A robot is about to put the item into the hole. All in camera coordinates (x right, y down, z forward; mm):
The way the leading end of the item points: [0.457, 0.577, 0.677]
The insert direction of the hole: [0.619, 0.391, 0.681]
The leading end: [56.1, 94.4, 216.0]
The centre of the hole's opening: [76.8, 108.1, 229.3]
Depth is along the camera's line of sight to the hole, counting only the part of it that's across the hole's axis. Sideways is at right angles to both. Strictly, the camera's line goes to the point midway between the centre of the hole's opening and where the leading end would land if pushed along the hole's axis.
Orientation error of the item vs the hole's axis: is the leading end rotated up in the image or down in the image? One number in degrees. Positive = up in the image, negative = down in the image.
-12
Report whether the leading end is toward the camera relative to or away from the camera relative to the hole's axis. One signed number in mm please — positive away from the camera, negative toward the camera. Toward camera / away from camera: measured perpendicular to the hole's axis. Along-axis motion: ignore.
6.0
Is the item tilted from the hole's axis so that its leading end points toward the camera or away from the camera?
away
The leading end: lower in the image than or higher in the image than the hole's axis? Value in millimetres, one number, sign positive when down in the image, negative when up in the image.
-4.1
